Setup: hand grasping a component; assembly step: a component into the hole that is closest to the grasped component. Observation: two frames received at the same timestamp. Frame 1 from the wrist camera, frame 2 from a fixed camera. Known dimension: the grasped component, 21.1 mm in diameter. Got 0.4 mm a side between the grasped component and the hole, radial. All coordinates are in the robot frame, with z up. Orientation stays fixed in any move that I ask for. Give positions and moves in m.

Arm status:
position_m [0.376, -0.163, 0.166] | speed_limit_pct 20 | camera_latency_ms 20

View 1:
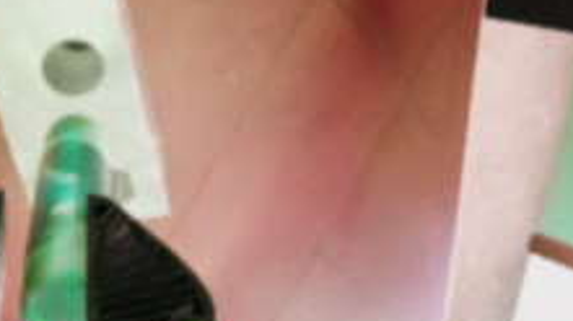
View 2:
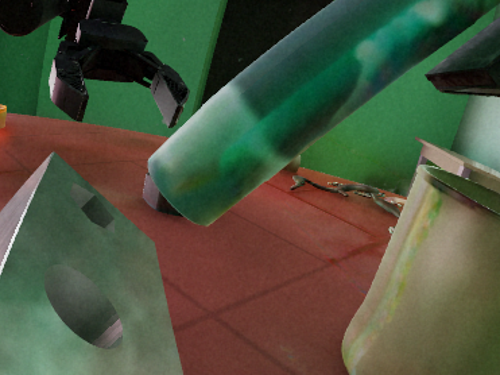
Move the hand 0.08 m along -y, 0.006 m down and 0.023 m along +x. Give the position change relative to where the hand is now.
[0.023, -0.080, -0.006]
